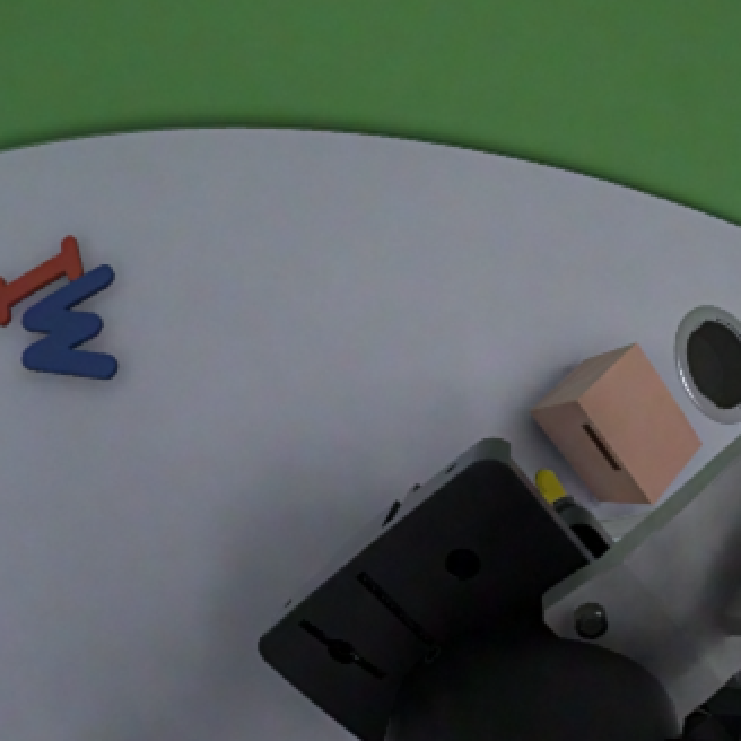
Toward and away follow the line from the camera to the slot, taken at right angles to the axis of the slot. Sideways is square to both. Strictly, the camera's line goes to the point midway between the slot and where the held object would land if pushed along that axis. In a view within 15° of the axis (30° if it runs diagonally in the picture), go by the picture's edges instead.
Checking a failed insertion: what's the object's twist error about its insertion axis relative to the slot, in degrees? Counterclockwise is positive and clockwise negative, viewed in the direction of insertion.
-18°
